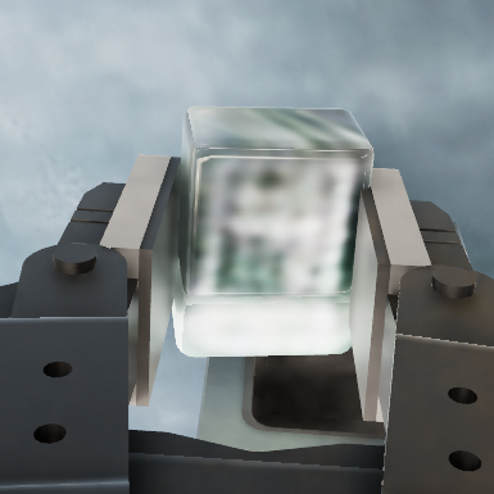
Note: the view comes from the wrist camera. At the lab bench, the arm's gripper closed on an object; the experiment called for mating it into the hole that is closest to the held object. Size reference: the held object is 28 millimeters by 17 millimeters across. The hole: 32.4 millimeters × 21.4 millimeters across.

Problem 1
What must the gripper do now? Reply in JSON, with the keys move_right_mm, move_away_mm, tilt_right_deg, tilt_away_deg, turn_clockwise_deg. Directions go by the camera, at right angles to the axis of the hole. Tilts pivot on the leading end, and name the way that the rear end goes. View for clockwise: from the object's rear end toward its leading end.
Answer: {"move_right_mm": 15.5, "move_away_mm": 2.9, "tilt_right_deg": -1, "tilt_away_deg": 0, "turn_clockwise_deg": 10}
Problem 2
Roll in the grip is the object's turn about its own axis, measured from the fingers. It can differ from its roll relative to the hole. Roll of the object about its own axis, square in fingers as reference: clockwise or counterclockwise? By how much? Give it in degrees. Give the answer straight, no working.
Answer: Counterclockwise, 10.0 degrees
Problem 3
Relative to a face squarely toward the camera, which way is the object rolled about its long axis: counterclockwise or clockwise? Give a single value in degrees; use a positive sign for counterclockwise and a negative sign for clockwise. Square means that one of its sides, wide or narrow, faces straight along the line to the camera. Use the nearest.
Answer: 11.2
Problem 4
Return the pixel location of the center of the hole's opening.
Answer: (350, 389)
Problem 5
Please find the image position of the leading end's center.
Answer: (259, 331)
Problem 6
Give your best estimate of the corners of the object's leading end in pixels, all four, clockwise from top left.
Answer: (171, 305), (331, 303), (353, 360), (178, 364)
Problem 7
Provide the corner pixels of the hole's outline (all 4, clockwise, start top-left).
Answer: (255, 344), (439, 357), (458, 440), (250, 425)
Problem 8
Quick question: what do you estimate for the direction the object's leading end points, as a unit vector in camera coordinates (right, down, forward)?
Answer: [-0.07, 0.94, 0.34]
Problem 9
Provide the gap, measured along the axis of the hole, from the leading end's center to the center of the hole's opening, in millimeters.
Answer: 11.3 mm
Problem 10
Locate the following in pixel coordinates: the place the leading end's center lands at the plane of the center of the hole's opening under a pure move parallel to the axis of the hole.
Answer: (255, 390)
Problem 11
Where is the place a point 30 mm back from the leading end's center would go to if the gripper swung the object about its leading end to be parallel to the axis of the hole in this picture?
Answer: (270, 161)
